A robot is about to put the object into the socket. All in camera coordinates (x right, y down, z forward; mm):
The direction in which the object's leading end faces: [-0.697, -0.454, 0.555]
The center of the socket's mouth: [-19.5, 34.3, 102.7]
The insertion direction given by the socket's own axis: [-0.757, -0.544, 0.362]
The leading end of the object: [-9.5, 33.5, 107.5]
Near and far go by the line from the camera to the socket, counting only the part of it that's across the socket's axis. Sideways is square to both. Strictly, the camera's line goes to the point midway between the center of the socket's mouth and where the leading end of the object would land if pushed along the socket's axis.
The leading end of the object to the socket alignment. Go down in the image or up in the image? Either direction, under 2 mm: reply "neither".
down
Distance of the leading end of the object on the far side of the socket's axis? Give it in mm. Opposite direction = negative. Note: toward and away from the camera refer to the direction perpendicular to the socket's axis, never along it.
5
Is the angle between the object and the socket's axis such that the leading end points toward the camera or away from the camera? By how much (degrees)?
13° away
